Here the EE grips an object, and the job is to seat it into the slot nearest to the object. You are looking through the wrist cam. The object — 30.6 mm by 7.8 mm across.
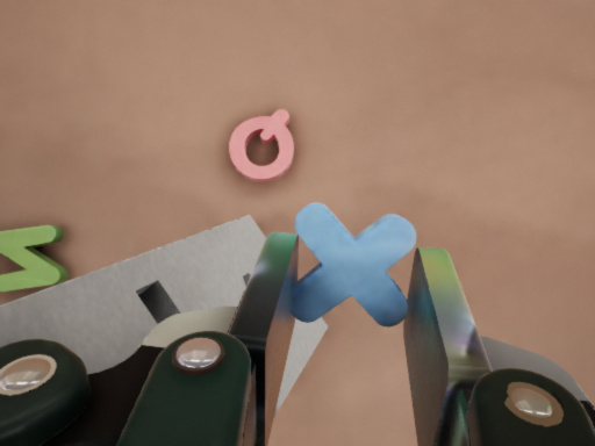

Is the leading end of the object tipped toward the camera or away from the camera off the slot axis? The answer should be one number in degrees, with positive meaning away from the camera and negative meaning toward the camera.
-11
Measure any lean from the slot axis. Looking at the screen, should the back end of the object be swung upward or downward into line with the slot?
downward
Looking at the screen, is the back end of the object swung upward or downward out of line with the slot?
upward
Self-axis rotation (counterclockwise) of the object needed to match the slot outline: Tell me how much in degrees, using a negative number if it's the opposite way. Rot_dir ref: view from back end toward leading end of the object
-4
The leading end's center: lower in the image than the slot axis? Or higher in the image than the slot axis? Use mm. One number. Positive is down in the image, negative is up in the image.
9.4
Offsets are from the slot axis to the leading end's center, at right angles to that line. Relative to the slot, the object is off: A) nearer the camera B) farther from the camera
A
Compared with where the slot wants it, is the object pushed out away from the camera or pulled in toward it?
Pulled in
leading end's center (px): (294, 310)
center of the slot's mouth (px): (182, 336)
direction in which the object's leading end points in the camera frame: [-0.74, 0.66, 0.13]
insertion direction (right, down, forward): [-0.76, 0.55, 0.34]
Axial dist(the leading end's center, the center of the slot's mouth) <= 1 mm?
no
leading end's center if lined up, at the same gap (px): (281, 268)
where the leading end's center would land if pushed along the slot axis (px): (187, 378)
